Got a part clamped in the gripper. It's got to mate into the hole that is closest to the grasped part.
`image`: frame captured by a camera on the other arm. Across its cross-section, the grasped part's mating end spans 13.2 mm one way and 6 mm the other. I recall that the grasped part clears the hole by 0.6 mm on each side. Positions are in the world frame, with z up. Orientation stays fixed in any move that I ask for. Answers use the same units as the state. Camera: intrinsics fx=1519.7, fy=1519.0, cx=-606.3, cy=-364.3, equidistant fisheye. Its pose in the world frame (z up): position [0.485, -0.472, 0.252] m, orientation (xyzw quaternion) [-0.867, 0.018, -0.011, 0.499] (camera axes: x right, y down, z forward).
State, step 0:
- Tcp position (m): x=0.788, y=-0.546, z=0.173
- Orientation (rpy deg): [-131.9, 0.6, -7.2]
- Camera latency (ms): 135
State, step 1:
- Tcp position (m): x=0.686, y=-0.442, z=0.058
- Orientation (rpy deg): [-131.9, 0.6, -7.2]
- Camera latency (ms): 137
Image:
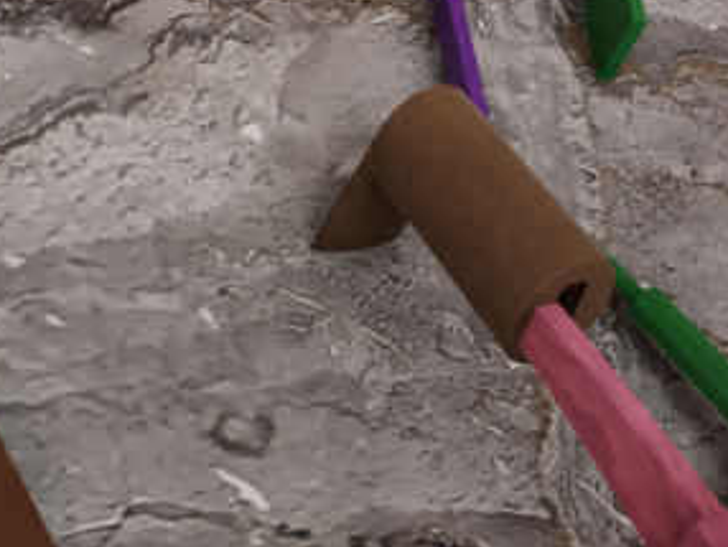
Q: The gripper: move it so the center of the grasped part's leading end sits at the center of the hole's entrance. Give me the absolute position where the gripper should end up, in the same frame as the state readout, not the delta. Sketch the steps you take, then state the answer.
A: Now at x=0.686, y=-0.442, z=0.058
Move by x=0.007, y=0.000, z=0.000
x: 0.686 + 0.007 = 0.693
y: -0.442 + 0.000 = -0.442
z: 0.058 + 0.000 = 0.058
Answer: x=0.693, y=-0.442, z=0.058
